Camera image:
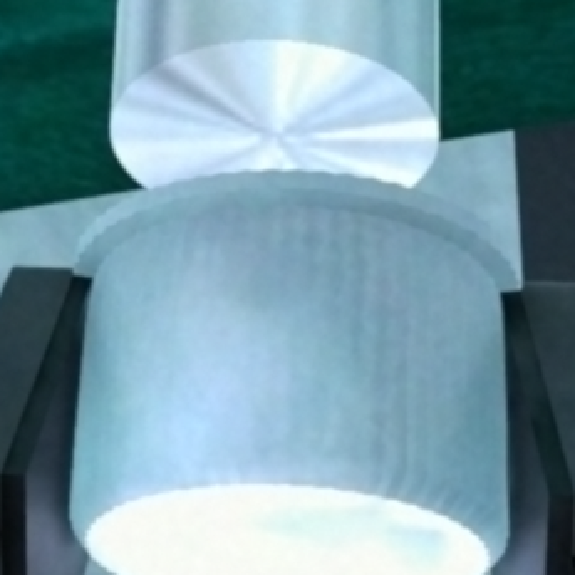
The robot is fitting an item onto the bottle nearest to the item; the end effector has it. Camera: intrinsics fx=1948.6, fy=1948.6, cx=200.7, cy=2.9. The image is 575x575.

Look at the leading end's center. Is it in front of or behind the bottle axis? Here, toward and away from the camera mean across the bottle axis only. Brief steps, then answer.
Leading end at (296, 275), bottle at (273, 140)
Gap along the axis ≈ 9.7 mm
Pushed straight on, it lands at (298, 170)
Its miss has a component of 29.2 px away from the viewer
Scale that way ≈ 6.82 px/mm
Offset = 29.2 / 6.82 = 4.3 mm
Answer: Behind
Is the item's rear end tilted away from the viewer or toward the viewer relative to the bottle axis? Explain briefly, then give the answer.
If it were straight, the item would be seen about 60° from end-on
It's seen about 64° from end-on
Its rear end leans 64 - 60 = 4° away from the viewer, so its leading end points toward the viewer
Answer: Away
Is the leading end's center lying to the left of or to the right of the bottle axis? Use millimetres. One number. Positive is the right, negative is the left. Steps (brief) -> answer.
Leading end at (296, 275), bottle at (273, 140)
Gap along the axis ≈ 9.7 mm
Pushed straight on, it lands at (298, 170)
Its miss has a component of 25.4 px to the right
Scale that way ≈ 12.48 px/mm
Offset = 25.4 / 12.48 = 2.0 mm
Answer: 2.0
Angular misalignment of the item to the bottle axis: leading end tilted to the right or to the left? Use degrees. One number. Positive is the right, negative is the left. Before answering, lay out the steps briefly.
Leading end at (296, 275)
20 mm back along its center line: (287, 527)
If it were straight, that would be at (291, 520)
The difference has a component of 3.7 px to the left
At about 13.89 px/mm, that's 3.7 / 13.89 = 0.3 mm
Its rear end leans asin(0.3 / 20) = 1° that way, so its leading end points to the right
Answer: 1
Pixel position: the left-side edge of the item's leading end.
(75, 266)
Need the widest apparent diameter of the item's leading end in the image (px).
445
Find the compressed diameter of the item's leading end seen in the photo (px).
194
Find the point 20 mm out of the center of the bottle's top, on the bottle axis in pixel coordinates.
(266, 369)
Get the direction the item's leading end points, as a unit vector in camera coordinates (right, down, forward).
[0.06, -0.83, 0.55]
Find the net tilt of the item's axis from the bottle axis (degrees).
4
